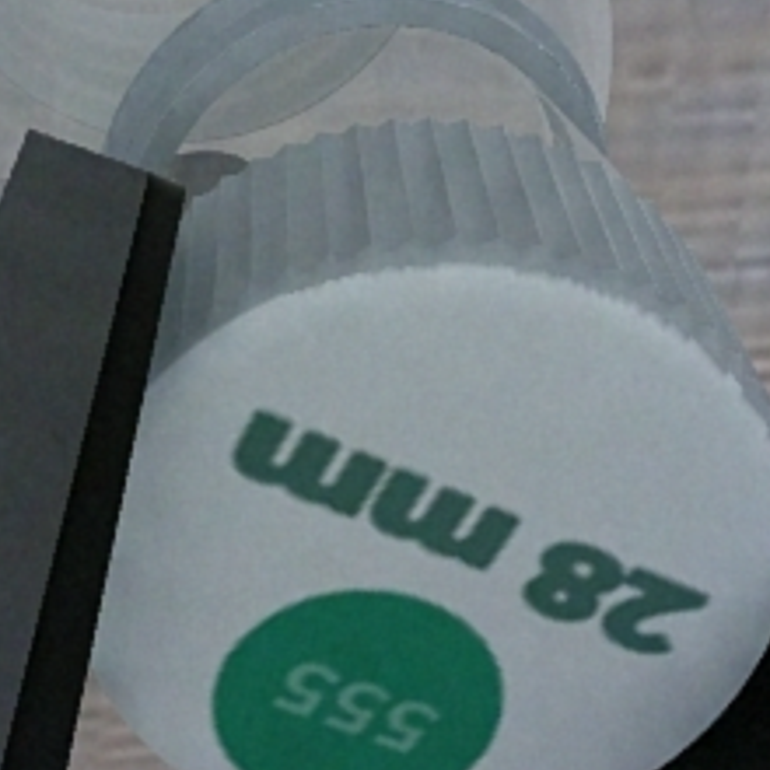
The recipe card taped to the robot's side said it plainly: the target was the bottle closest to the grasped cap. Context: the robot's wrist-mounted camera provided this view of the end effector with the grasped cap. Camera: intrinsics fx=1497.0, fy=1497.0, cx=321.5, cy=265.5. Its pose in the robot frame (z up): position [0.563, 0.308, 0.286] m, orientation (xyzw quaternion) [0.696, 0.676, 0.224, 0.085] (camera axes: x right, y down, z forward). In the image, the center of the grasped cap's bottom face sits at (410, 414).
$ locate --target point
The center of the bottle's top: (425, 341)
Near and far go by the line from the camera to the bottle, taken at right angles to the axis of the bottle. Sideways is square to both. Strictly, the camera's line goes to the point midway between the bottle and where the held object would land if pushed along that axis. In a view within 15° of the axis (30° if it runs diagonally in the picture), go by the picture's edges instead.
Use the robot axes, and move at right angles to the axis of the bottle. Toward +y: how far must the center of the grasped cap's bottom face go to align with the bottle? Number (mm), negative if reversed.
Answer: 2.1
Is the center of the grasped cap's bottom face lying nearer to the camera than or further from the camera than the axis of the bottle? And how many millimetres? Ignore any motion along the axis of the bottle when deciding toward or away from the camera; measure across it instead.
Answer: 0.1 mm further
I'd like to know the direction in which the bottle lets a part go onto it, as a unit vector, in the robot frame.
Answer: [0.00, 0.00, -1.00]
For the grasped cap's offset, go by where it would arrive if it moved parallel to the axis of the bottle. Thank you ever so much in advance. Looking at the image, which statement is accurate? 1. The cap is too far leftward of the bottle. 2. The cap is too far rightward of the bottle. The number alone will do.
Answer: 1
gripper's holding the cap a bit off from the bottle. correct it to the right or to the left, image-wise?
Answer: to the right
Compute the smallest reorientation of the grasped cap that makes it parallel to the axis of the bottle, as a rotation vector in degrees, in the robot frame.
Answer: [-9, -1, 0]
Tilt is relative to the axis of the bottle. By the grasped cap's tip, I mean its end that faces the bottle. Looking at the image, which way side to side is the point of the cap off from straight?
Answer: Right
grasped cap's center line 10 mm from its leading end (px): (433, 540)
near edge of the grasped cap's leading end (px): (271, 146)
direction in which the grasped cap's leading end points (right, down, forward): [-0.04, -0.44, 0.89]
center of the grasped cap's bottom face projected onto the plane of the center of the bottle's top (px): (385, 363)
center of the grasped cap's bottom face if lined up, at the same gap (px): (452, 391)
